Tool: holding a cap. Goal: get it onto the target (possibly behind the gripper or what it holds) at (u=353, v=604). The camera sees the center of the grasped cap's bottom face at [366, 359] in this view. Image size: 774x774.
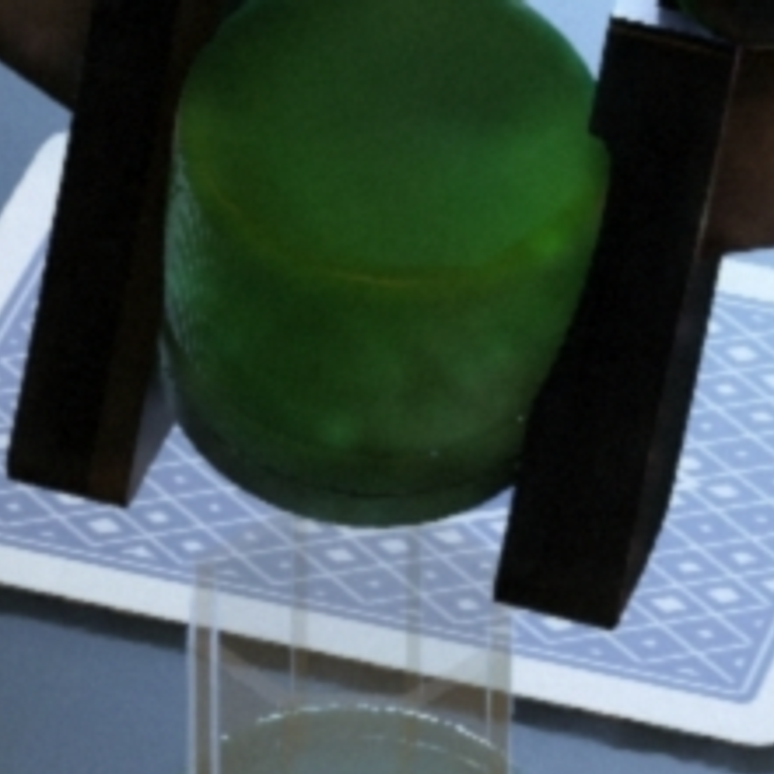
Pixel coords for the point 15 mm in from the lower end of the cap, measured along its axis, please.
[385, 204]

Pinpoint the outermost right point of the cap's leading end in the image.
[576, 369]

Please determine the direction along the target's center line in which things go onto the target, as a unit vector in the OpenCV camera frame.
[-0.01, 0.76, 0.65]

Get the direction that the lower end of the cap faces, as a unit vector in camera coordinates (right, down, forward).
[-0.09, 0.56, 0.82]

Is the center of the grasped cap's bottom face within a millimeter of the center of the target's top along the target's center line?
No

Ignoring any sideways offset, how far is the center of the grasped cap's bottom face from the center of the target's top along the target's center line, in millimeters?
14.8 mm

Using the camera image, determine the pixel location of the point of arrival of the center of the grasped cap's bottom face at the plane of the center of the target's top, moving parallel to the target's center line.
[366, 552]

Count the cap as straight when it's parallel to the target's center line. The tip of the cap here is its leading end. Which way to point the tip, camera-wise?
Toward the camera.

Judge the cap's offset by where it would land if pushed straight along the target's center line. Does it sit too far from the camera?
Yes.

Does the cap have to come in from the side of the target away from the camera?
Yes
